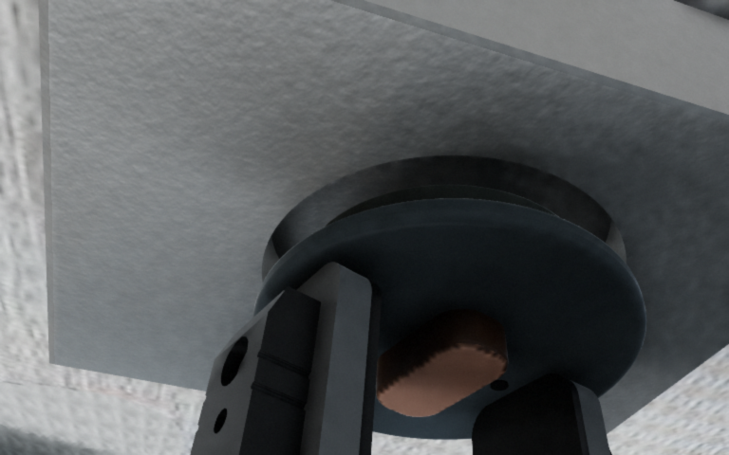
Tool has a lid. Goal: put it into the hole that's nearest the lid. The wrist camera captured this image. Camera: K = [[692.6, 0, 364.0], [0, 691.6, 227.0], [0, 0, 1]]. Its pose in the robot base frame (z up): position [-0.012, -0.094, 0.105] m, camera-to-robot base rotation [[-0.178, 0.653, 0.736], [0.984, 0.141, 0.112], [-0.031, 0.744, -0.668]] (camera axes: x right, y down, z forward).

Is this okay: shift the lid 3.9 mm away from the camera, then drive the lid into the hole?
Yes. It's already straight, so go ahead.
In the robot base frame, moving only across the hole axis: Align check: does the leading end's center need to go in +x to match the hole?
yes
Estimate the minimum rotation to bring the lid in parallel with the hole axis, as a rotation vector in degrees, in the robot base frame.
[-1, 1, 0]
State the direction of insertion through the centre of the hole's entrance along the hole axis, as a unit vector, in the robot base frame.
[0.00, 0.00, -1.00]
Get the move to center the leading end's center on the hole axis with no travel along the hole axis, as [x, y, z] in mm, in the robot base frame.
[3.8, 0.8, 0.0]
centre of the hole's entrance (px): (440, 287)
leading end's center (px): (441, 288)
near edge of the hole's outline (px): (432, 155)
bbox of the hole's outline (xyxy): [262, 155, 626, 377]
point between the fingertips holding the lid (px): (432, 387)
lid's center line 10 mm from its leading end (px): (444, 337)
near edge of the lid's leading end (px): (436, 183)
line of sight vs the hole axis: 53 deg
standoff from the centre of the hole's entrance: 3.0 mm
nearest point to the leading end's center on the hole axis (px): (440, 301)
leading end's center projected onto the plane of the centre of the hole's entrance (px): (441, 274)
